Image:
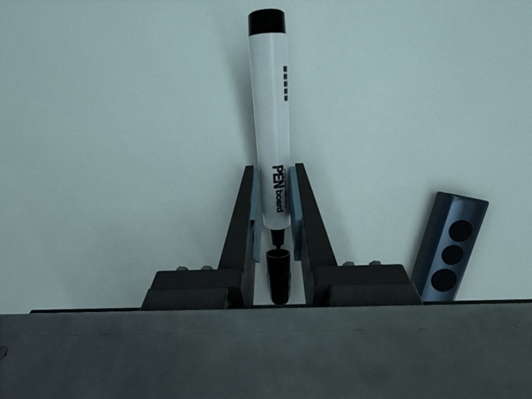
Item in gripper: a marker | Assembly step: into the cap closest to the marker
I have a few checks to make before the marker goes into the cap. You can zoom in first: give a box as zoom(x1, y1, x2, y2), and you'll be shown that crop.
zoom(230, 190, 330, 290)
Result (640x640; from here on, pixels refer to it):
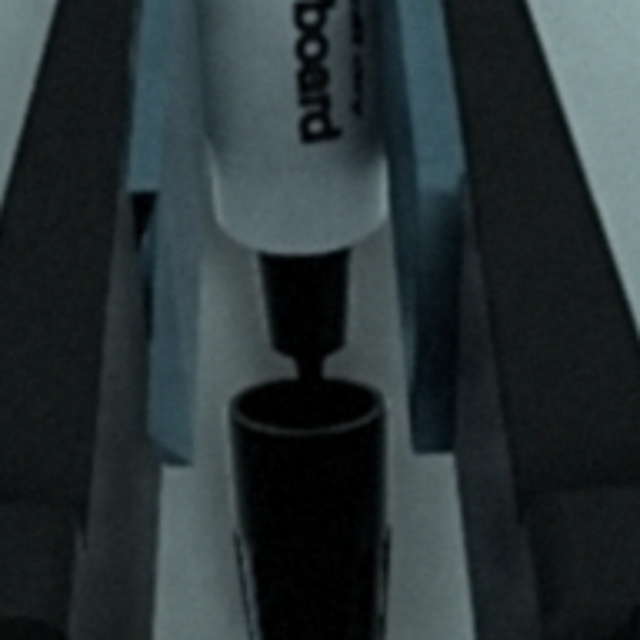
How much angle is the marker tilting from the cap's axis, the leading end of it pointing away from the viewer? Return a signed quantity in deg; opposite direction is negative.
16
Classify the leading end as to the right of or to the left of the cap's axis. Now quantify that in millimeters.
Right, 0.5 mm
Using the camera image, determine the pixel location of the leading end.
(310, 386)
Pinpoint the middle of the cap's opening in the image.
(306, 403)
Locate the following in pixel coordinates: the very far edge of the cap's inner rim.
(305, 378)
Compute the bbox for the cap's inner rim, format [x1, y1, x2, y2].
[237, 378, 375, 430]
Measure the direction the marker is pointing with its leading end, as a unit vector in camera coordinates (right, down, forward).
[0.06, 0.90, 0.43]
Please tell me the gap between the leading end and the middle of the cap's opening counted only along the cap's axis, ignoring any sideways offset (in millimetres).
1.9 mm
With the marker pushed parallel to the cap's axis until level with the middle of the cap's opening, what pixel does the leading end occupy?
(311, 404)
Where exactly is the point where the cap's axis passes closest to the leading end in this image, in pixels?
(305, 385)
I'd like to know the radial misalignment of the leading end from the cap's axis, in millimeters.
0.5 mm
